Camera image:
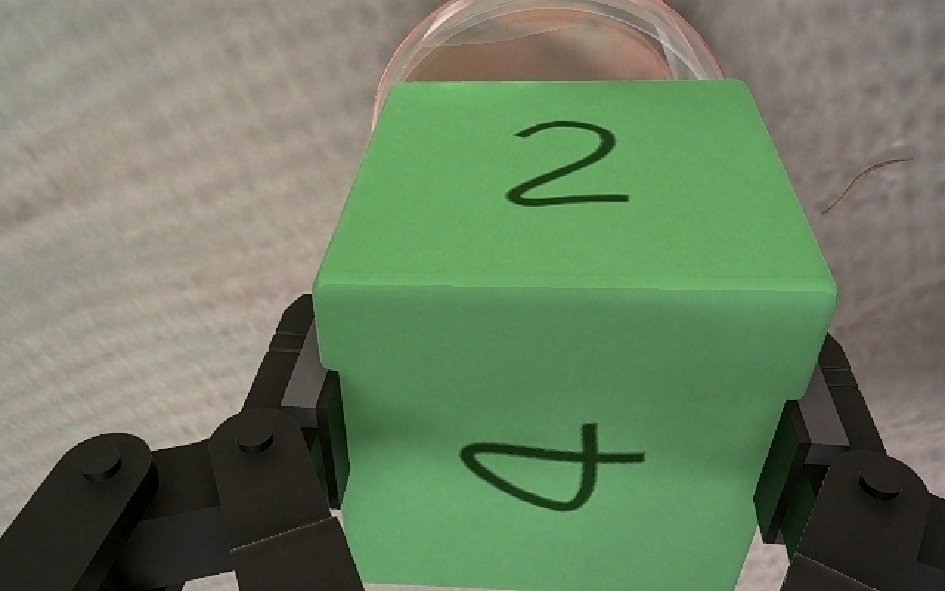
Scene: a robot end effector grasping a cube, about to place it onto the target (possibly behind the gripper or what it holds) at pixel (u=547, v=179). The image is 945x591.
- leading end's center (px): [552, 230]
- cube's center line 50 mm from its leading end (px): [551, 385]
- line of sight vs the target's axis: 30°
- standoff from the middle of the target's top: 4.2 mm
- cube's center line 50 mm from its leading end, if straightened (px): [547, 388]
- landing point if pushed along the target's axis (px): [552, 219]

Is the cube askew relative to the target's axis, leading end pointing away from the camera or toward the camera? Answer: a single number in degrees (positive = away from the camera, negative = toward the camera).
+1

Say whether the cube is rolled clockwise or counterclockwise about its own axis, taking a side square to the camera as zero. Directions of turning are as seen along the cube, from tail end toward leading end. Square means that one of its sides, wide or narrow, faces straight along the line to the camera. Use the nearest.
clockwise

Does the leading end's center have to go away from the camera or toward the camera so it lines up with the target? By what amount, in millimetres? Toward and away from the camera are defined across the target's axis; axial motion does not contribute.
toward, 10.6 mm

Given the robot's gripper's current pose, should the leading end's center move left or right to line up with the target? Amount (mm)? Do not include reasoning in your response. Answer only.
left, 1.6 mm
